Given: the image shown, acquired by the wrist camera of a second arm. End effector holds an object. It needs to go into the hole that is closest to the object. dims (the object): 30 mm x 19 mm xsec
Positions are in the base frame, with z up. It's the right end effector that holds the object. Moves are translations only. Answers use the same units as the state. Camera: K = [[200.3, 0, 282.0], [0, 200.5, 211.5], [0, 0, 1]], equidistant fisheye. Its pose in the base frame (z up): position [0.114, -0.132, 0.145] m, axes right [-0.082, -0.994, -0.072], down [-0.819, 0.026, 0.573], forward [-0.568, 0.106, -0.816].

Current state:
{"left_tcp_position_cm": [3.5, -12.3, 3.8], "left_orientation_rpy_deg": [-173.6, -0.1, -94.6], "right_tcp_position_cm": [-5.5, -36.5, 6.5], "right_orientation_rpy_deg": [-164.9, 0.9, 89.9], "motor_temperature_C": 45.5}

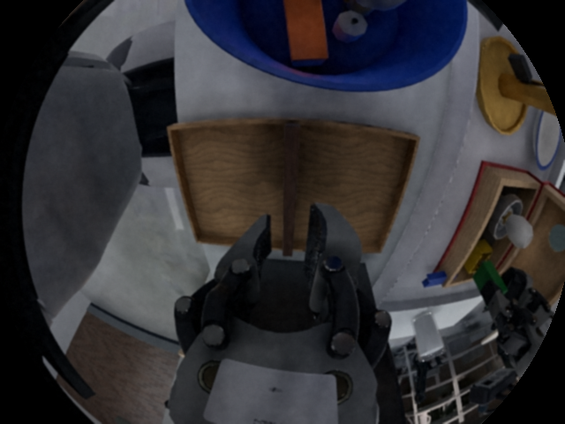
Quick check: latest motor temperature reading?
45.5 C

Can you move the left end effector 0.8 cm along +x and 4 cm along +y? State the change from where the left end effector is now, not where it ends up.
[0.8, 4.0, 0.0]
